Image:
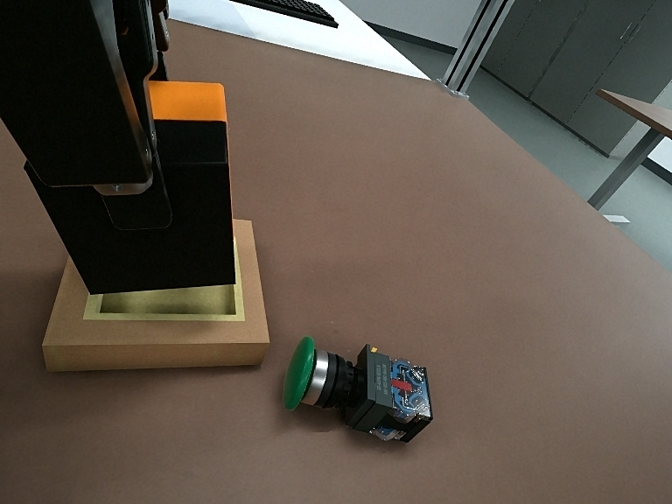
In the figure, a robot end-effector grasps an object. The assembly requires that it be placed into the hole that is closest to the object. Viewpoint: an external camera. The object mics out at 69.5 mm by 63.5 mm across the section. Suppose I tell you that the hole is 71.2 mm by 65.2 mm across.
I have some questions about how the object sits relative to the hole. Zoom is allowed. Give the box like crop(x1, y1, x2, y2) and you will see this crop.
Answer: crop(20, 130, 260, 370)
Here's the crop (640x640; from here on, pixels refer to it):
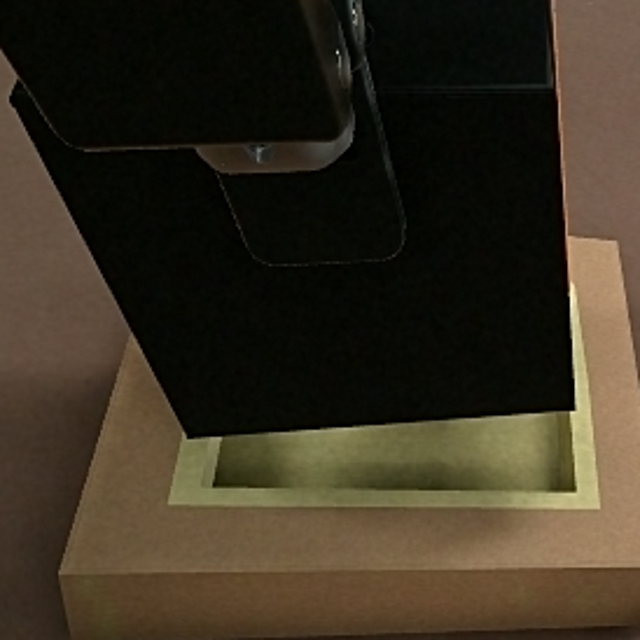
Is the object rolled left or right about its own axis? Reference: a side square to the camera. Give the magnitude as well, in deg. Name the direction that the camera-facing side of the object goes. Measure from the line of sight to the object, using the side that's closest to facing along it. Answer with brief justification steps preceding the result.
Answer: Across its bottom, its midline runs from (215, 311) to (569, 294)
Square to the camera, that would run from (213, 338) to (564, 270)
So it's rolled about 12° left
Final answer: 12 degrees left
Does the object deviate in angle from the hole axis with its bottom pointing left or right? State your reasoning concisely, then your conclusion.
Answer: Bottom at (398, 302)
10 mm back along its center line: (390, 269)
If it were straight, that would be at (402, 266)
The difference has a component of 10.8 px left
At about 5.36 px/mm, that's 10.8 / 5.36 = 2.0 mm
Its upper end leans asin(2.0 / 10) = 12° that way, so its bottom points right
Final answer: right
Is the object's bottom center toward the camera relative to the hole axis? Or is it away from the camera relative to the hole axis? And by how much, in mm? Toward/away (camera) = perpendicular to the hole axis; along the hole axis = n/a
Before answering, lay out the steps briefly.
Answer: Bottom at (398, 302), hole at (405, 374)
Gap along the axis ≈ 23.2 mm
Pushed straight in, it lands at (391, 379)
Its miss has a component of 6.5 px toward the camera
Scale that way ≈ 3.25 px/mm
Offset = 6.5 / 3.25 = 2.0 mm
Final answer: 2.0 mm toward
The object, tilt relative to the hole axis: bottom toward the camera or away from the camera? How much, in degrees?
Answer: 6 degrees away
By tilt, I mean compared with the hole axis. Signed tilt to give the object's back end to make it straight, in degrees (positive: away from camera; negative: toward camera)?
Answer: +6°
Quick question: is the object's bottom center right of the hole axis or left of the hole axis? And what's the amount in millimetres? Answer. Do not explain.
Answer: 2.9 mm left
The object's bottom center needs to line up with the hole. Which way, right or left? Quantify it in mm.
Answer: 2.9 mm right
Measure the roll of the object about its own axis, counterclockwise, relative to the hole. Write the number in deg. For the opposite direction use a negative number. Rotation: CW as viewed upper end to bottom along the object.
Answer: -1
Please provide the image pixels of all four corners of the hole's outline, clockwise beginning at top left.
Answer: (244, 264), (559, 290), (578, 492), (198, 487)
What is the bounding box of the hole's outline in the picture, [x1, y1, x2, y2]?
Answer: [198, 264, 578, 492]
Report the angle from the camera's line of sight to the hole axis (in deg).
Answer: 44
